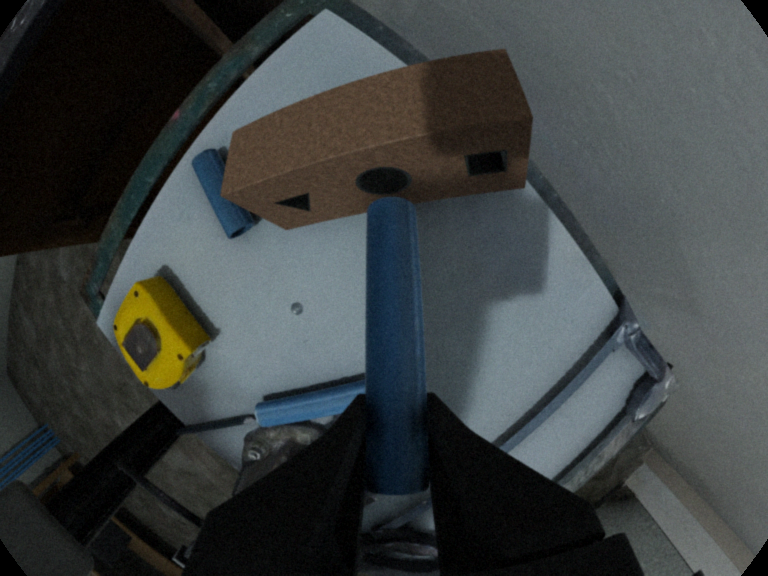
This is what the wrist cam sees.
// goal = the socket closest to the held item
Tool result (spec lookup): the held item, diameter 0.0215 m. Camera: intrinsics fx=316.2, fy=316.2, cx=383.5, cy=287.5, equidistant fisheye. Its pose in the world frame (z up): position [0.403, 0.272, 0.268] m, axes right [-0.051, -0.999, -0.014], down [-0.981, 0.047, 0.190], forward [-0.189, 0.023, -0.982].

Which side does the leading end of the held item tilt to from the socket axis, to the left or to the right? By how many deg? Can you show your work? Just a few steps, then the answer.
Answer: Leading end at (391, 211)
50 mm back along its center line: (394, 321)
If it were straight, that would be at (397, 326)
The difference has a component of 2.8 px to the left
At about 2.58 px/mm, that's 2.8 / 2.58 = 1.1 mm
Its tail end leans asin(1.1 / 50) = 1° that way, so its leading end points to the right
Answer: right, 1°
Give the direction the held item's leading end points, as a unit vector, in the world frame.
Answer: [0.83, -0.02, -0.55]
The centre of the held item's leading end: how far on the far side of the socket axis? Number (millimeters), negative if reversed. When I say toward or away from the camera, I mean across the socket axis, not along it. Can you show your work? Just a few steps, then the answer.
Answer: Leading end at (391, 211), socket at (383, 181)
Gap along the axis ≈ 14.3 mm
Pushed straight in, it lands at (389, 183)
Its miss has a component of 1.9 px further from the camera
Scale that way ≈ 1.07 px/mm
Offset = 1.9 / 1.07 = 1.8 mm
Answer: 1.8
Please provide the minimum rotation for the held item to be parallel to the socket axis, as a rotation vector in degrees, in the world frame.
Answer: [0, -12, 1]
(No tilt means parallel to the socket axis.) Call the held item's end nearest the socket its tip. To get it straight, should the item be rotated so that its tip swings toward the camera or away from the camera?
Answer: Toward the camera
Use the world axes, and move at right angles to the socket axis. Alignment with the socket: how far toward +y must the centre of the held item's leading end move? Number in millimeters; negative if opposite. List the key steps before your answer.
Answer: Move to the right ≈ -2.7 mm, along [0.00, -1.00, 0.00]
Move further from the camera ≈ -1.8 mm, along [-0.37, 0.00, -0.93]
y: -2.7 × -1.0 + -1.8 × 0.0 = 2.7 mm
Answer: 2.7
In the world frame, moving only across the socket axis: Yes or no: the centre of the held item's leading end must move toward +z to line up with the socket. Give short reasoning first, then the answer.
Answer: Move to the right ≈ -2.7 mm, along [0.00, -1.00, 0.00]
Move further from the camera ≈ -1.8 mm, along [-0.37, 0.00, -0.93]
z: -2.7 × 0.0 + -1.8 × -0.93 = 1.7 mm
Answer: yes
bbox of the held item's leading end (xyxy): [366, 196, 415, 225]
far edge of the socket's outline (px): (384, 193)
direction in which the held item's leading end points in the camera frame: [-0.01, -0.92, 0.38]
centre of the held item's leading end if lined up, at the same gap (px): (385, 210)
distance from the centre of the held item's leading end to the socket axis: 3.3 mm
